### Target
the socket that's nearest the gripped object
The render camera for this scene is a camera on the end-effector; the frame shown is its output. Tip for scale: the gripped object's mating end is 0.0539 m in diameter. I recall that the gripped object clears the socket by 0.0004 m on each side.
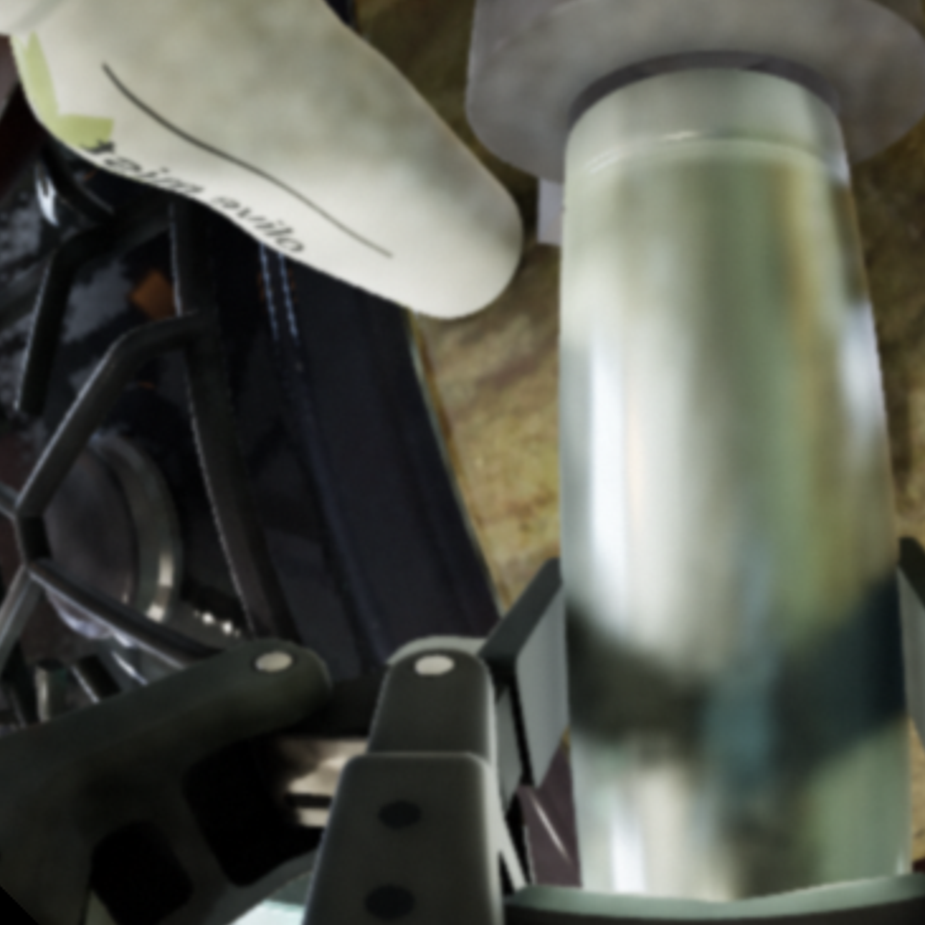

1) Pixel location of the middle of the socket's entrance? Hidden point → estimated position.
(704, 122)

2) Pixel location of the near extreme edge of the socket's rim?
(699, 50)

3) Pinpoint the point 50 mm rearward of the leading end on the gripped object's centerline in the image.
(721, 409)

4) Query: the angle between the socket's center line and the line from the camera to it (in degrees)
64°

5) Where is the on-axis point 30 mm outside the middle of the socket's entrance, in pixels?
(714, 269)

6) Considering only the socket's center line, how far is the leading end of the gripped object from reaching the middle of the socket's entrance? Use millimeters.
6.6 mm

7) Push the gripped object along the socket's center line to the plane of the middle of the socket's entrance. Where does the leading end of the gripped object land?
(702, 122)

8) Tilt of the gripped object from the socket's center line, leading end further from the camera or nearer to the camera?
Further
